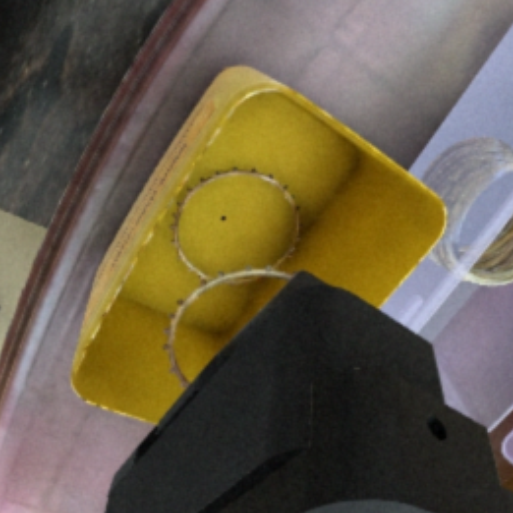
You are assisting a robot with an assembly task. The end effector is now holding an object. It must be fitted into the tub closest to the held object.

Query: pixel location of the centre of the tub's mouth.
(250, 305)

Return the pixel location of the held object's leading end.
(255, 345)

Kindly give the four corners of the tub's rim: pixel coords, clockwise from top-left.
(260, 70), (455, 215), (248, 448), (64, 391)

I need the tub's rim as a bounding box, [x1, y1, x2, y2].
[64, 70, 455, 448]

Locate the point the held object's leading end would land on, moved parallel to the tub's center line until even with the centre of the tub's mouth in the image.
(249, 323)

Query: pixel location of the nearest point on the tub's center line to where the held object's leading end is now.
(257, 326)

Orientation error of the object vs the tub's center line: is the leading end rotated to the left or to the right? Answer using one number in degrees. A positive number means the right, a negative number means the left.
6

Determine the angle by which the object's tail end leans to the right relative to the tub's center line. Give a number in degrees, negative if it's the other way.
-6

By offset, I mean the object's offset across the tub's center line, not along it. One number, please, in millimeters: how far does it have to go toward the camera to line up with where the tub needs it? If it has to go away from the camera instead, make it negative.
+7.1 mm
